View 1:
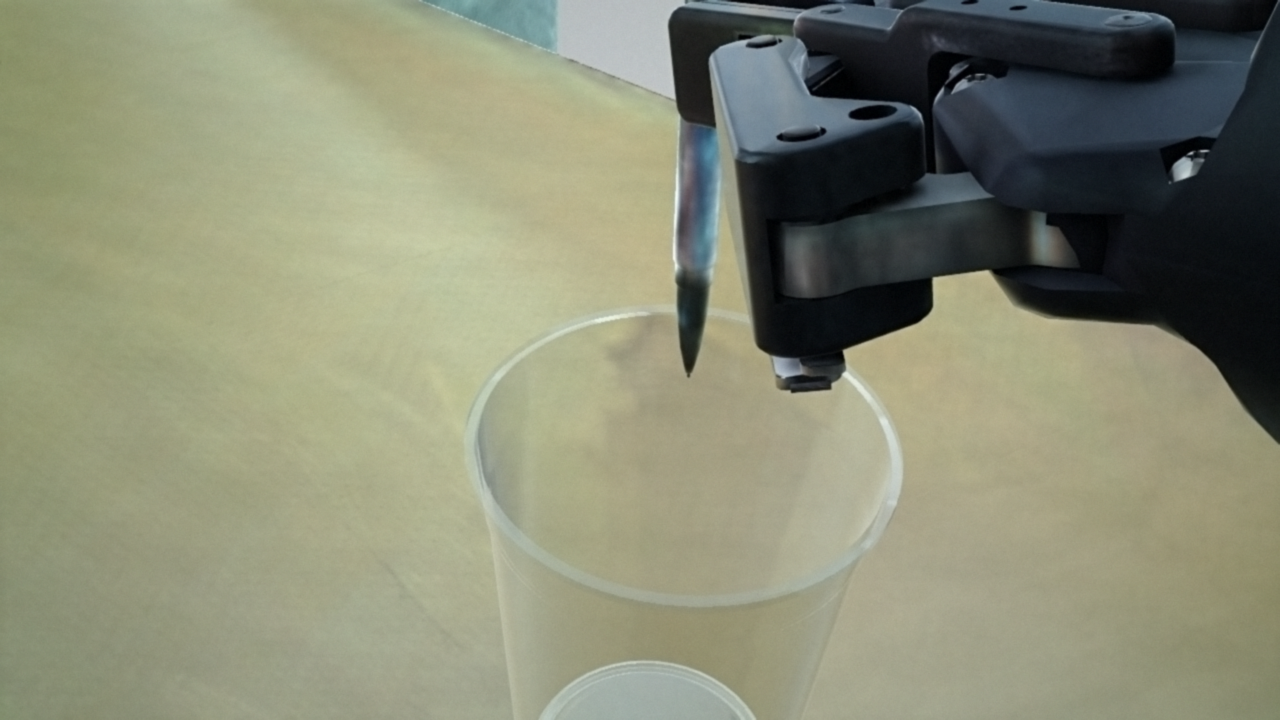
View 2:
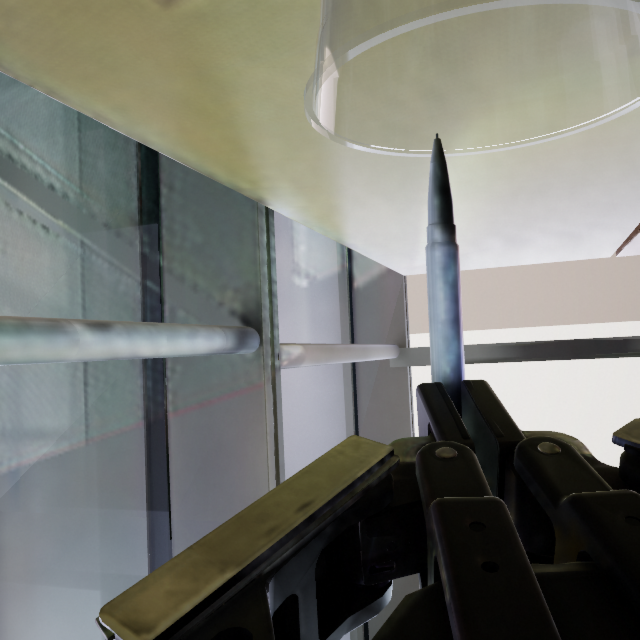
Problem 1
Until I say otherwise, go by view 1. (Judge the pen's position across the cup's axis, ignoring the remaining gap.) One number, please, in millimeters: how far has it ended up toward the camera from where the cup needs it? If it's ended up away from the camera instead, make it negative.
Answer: -15.3 mm
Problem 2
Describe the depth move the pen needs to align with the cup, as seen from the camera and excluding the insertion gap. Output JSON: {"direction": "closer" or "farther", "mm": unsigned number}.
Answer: {"direction": "closer", "mm": 15.3}
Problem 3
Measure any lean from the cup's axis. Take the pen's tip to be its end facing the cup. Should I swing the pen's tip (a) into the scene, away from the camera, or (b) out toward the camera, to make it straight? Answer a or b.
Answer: a
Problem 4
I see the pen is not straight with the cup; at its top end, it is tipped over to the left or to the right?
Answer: It is tipped to the left.
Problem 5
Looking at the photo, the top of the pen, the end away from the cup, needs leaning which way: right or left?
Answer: right
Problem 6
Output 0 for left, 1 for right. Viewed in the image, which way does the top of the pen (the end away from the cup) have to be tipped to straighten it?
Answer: 1
